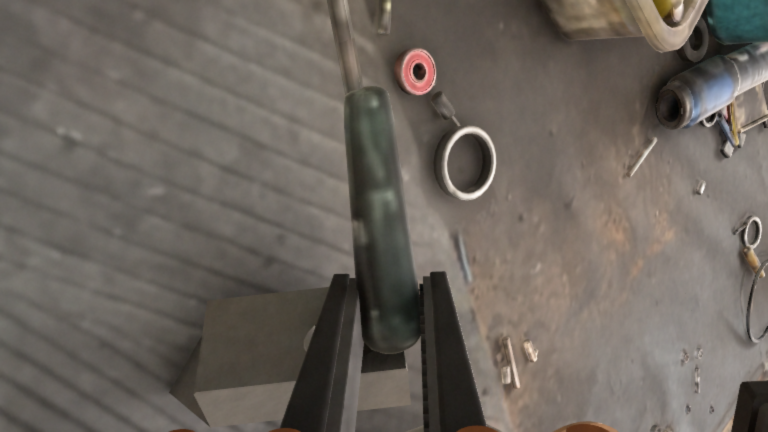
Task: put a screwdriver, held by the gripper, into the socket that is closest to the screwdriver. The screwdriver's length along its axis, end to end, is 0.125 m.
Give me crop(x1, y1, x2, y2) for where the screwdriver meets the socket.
crop(220, 42, 610, 432)
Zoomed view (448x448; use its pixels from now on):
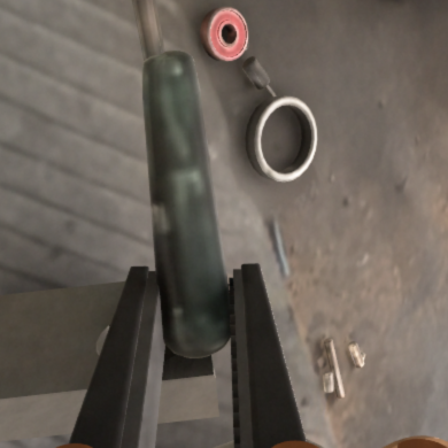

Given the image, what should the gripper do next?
Tilt the screwdriver's tail end 20° nearer to the camera, pivoting on its leading end. Move the screwdriver 14.0 mm to the left and 8.4 mm further from the camera. Then guide it straight in.

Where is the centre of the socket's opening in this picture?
[141, 339]

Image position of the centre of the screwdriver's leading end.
[200, 353]

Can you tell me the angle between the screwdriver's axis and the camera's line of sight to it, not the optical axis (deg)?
55°

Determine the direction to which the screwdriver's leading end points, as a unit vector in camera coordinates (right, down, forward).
[0.12, 0.91, 0.40]

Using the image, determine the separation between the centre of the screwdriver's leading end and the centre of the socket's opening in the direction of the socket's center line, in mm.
1.7 mm

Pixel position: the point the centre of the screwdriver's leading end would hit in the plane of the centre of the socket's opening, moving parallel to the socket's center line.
[200, 357]
